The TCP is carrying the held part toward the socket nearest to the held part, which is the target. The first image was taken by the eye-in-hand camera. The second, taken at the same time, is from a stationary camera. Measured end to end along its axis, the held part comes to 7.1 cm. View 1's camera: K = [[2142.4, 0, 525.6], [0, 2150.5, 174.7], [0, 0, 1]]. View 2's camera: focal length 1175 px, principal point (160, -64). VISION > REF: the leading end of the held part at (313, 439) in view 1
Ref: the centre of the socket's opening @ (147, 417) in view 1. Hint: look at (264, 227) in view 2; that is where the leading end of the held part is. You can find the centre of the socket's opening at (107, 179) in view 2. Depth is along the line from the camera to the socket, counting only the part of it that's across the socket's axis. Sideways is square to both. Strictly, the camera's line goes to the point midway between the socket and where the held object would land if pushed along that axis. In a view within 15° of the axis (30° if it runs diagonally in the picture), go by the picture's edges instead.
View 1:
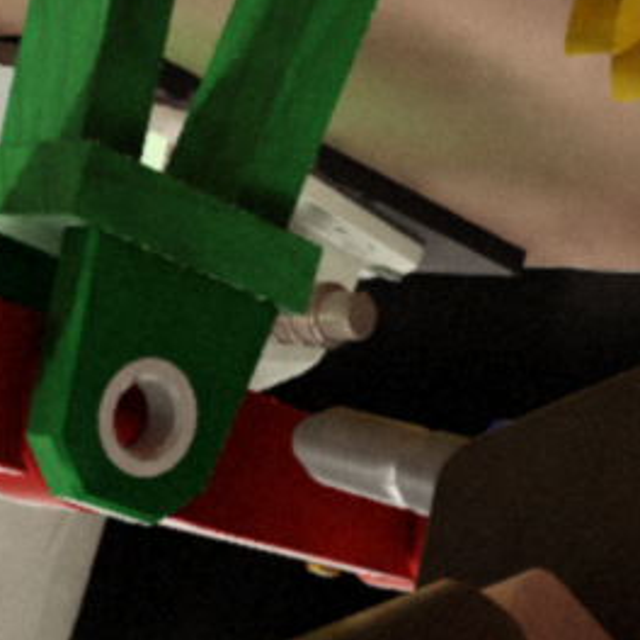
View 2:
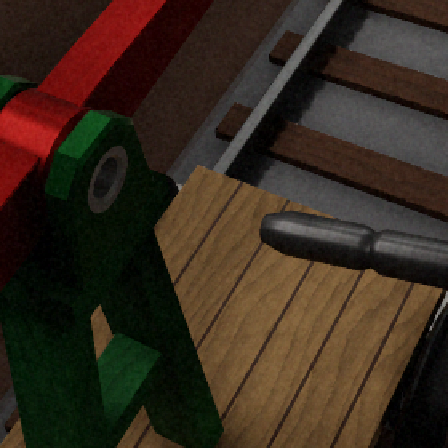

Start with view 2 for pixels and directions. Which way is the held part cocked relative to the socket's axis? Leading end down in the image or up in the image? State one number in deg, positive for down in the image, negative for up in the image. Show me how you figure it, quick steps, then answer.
Leading end at (264, 227)
20 mm back along its center line: (386, 252)
If it were straight, that would be at (382, 275)
The difference has a component of 22.3 px up in the image
At about 6.7 px/mm, that's 22.3 / 6.7 = 3.3 mm
Its back end leans asin(3.3 / 20) = 9° that way, so its leading end points down in the image
Answer: 9
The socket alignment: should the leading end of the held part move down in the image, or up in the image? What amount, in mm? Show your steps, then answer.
Leading end at (264, 227), socket at (107, 179)
Gap along the axis ≈ 29.3 mm
Pushed straight in, it lands at (112, 166)
Its miss has a component of 13.6 px up in the image
Scale that way ≈ 5.95 px/mm
Offset = 13.6 / 5.95 = 2.3 mm
Answer: 2.3 mm down
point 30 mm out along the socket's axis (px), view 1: (337, 434)
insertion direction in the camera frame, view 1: [-0.71, 0.03, 0.71]
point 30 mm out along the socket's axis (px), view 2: (263, 243)
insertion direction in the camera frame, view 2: [-0.85, -0.24, 0.47]
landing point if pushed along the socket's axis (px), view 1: (129, 422)
